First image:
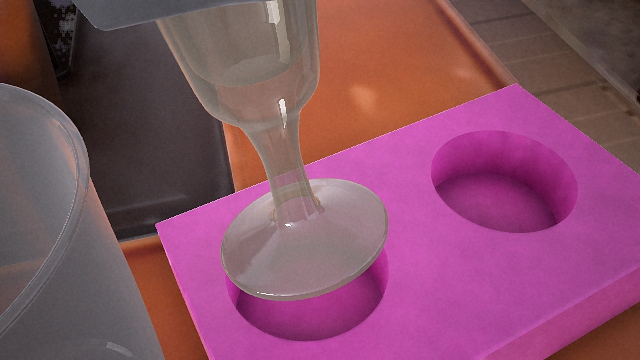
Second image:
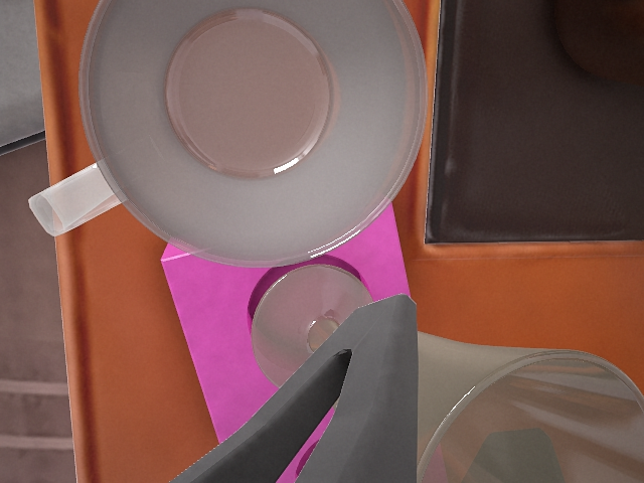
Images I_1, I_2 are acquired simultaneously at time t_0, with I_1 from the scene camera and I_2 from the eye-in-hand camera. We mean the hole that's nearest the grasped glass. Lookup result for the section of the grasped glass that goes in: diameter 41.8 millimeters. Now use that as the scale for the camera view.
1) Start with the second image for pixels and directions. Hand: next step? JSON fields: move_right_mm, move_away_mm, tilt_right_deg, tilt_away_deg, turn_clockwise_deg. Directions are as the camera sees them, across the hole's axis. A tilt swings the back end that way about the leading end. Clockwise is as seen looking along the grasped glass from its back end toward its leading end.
{"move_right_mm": 0.3, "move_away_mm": 0.2, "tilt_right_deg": -15, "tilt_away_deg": 4, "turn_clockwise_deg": 0}
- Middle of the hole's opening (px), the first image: (307, 266)
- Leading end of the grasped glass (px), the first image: (304, 236)
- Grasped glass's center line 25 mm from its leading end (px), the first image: (277, 152)
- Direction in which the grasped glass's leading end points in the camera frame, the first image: [0.22, 0.80, 0.56]
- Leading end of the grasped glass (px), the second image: (315, 329)
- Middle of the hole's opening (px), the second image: (311, 314)
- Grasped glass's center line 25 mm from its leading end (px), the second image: (346, 350)
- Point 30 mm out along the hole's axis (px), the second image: (323, 352)
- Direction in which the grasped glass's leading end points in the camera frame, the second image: [-0.36, -0.09, 0.93]
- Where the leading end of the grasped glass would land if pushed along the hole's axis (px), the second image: (310, 314)
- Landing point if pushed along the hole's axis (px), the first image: (306, 267)
